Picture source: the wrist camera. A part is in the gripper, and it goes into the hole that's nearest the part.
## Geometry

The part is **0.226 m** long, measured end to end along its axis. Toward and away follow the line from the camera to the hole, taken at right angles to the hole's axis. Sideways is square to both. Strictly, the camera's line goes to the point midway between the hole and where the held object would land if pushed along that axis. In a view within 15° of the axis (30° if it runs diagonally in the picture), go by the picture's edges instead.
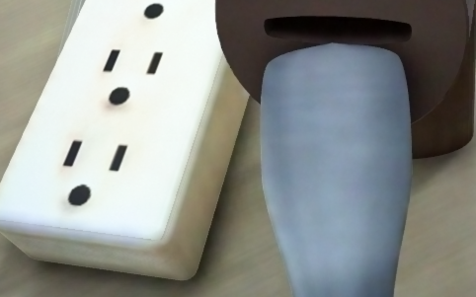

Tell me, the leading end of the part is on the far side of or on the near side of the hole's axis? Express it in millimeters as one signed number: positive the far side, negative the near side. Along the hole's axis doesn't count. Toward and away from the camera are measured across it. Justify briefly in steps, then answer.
Leading end at (333, 47), hole at (336, 31)
Gap along the axis ≈ 2.1 mm
Pushed straight in, it lands at (335, 42)
Its miss has a component of 9.7 px to the far side
Scale that way ≈ 5.16 px/mm
Offset = 9.7 / 5.16 = 1.9 mm
Answer: 1.9
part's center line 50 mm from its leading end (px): (335, 244)
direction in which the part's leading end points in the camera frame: [0.04, -0.55, 0.83]
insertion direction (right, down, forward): [0.26, -0.52, 0.81]
